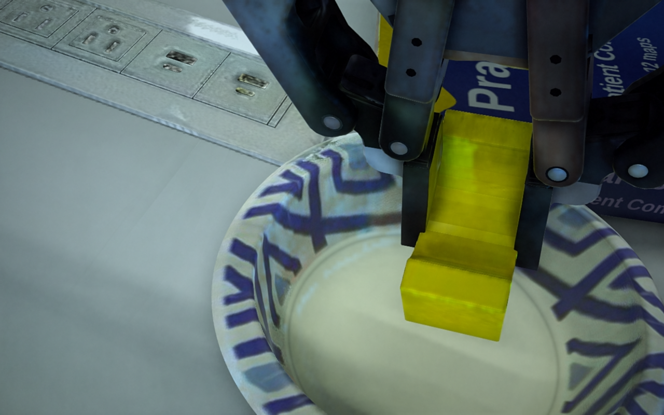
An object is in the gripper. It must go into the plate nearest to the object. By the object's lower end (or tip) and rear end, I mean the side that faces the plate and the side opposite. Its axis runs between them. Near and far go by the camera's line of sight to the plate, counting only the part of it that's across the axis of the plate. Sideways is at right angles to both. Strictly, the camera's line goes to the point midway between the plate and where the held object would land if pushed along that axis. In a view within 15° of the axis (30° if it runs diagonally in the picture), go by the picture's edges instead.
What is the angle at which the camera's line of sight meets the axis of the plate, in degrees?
40
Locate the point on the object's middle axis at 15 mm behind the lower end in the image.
(472, 223)
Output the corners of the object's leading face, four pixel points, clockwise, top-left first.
(446, 154), (534, 170), (499, 343), (404, 321)
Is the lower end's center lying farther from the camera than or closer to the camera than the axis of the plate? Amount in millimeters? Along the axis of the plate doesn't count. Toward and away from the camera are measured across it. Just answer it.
4.7 mm farther
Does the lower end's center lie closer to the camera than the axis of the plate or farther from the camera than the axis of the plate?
farther
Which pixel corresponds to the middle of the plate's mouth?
(447, 282)
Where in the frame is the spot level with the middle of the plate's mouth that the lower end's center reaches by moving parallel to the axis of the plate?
(458, 275)
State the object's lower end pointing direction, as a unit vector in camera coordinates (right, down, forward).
[0.13, 0.43, 0.89]
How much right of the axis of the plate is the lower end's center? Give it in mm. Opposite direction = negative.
2.8
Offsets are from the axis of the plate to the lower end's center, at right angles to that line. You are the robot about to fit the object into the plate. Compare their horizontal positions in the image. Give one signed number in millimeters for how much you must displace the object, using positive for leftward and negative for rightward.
+2.8 mm
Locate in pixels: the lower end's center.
(471, 243)
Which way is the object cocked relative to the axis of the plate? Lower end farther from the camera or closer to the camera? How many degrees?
21 degrees farther
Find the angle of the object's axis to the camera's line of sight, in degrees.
23
